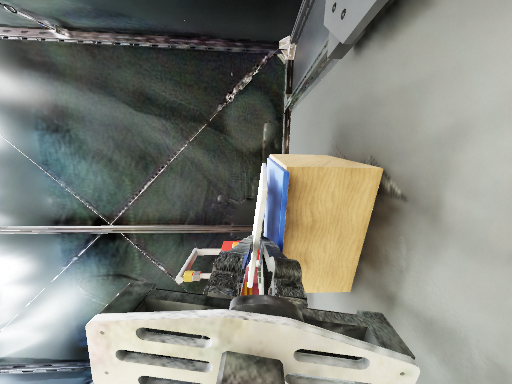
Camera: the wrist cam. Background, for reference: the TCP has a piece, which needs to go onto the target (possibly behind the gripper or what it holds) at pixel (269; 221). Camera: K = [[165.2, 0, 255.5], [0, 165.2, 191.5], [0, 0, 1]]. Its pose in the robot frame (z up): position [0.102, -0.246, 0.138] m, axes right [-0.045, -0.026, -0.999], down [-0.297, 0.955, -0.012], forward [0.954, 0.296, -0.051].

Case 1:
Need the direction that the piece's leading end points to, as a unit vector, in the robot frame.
[-0.07, 0.10, -0.99]

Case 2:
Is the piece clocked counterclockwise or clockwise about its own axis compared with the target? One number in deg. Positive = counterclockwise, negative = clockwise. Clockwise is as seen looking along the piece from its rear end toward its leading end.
-7

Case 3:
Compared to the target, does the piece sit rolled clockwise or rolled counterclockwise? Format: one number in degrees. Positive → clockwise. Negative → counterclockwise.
7

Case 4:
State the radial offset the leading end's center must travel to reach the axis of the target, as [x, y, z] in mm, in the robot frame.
[9.8, 6.1, 0.0]

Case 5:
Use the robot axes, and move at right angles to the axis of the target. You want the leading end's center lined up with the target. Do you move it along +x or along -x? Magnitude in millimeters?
Hard to tell from this view: probably between 4.0 mm +x and 16.0 mm +x. I'd look again from closer, or from another side.

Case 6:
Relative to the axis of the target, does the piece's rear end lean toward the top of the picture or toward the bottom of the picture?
Up

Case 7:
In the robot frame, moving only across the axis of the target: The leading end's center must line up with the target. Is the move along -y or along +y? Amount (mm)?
+y, 6.1 mm

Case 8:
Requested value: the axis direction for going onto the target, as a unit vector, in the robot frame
[0.00, 0.00, -1.00]

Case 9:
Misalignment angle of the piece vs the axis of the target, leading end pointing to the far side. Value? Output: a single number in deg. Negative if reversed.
-1

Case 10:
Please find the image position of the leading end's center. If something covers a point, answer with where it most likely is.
[259, 220]

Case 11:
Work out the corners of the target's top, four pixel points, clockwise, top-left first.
[267, 157], [283, 171], [272, 310], [263, 244]

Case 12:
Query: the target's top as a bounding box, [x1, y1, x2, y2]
[263, 157, 283, 310]

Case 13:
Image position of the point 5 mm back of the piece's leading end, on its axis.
[256, 220]

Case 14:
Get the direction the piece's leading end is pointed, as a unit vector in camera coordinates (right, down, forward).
[0.99, 0.13, 0.01]

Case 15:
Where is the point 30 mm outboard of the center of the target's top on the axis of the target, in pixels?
[248, 221]

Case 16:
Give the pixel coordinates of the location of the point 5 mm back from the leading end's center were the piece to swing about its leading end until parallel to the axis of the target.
[256, 220]

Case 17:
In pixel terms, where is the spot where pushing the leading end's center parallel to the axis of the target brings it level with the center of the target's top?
[270, 220]

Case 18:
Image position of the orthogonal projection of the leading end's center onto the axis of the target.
[259, 221]
